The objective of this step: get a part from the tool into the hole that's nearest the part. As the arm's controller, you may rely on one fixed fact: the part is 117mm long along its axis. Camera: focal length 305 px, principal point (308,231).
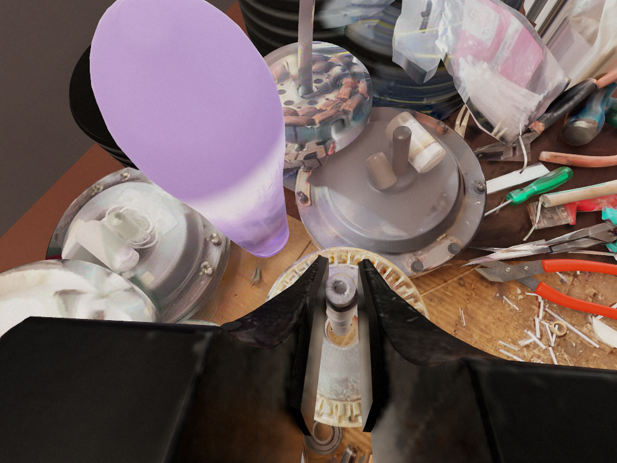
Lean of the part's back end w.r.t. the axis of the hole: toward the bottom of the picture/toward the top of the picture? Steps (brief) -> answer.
Lower end at (340,326)
50 mm back along its center line: (340,315)
If it were straight, that would be at (341,322)
The difference has a component of 7.9 px toward the top of the picture
At about 1.77 px/mm, that's 7.9 / 1.77 = 4.5 mm
Its back end leans asin(4.5 / 50) = 5° that way, so its lower end points toward the bottom of the picture
=> up

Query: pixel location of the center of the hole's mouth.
(343,328)

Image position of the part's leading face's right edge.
(350,326)

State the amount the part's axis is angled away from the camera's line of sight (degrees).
7 degrees

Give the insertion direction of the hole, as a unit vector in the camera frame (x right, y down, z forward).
[0.09, 0.33, 0.94]

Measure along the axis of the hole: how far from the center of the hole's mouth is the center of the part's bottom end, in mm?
Unclear when looking along the axis: about 0 to 9 mm. A look from the side would settle it.

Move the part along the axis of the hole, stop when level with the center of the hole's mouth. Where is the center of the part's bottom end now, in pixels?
(340,326)
